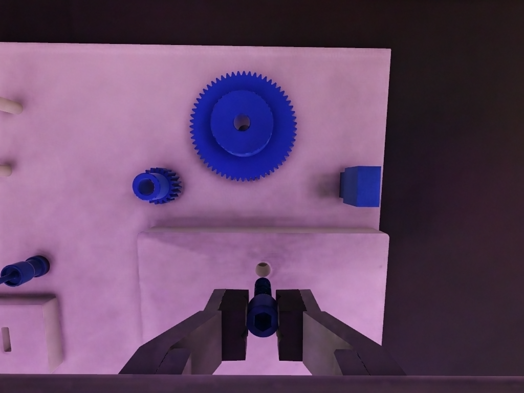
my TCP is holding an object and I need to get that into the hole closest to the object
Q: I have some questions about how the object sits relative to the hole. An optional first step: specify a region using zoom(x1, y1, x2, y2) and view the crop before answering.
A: zoom(220, 230, 320, 330)
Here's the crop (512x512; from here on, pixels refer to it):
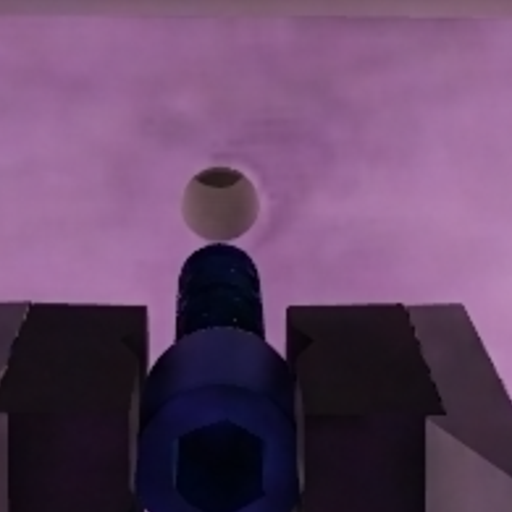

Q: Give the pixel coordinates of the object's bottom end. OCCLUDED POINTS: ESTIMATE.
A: [218, 280]

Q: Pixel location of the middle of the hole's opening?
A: [220, 204]

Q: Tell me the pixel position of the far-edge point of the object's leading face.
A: [220, 320]

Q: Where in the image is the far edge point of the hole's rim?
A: [221, 241]

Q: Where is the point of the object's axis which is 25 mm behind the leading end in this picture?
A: [217, 447]

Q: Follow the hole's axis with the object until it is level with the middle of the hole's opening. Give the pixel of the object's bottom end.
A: [216, 203]

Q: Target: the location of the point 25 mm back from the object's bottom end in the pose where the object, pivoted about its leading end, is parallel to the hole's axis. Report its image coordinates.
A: [223, 464]

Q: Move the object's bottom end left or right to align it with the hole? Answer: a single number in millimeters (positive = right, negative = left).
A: 0.4

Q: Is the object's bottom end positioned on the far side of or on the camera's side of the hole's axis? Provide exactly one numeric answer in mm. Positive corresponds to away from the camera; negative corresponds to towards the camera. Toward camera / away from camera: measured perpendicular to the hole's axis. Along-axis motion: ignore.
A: -0.2

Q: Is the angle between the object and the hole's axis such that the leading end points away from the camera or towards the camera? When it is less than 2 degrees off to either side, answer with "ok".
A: away
